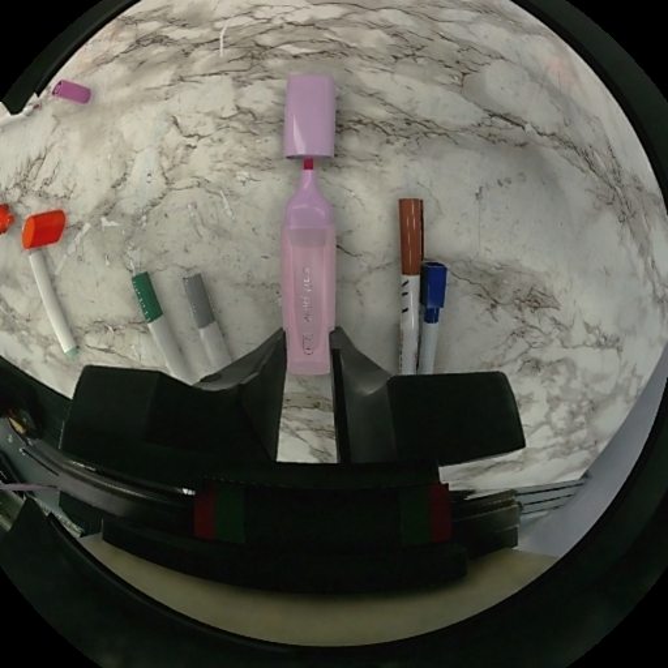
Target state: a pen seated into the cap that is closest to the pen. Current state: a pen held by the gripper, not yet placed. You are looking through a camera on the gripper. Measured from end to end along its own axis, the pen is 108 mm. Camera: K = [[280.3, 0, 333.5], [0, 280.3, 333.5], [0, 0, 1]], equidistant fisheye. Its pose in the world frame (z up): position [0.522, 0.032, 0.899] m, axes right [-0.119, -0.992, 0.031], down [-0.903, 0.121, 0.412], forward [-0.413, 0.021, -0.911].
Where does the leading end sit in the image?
(308, 158)
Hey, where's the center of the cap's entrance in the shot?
(308, 157)
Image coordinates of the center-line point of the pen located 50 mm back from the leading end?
(308, 265)
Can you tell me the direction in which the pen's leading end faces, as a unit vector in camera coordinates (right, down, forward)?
[0.02, -0.88, -0.47]
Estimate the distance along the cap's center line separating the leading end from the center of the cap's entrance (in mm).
3 mm
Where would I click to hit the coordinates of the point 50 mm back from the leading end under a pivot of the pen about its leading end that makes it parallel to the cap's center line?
(307, 266)
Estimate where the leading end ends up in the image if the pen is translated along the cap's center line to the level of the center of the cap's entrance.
(308, 152)
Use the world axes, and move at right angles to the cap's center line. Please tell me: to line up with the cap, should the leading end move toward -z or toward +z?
-z
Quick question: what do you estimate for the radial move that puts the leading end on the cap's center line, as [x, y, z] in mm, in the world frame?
[0.8, 0.8, -14.0]
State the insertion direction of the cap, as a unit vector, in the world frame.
[0.99, -0.15, 0.05]
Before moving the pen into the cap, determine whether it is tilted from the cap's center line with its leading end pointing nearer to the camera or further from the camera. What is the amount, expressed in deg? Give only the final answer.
nearer, 1 deg
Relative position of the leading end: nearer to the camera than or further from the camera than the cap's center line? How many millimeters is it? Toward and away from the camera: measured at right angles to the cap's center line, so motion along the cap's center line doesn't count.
Can't tell exactly from this view: somewhere between 21 mm nearer and 2 mm nearer. A closer look or another angle would help.
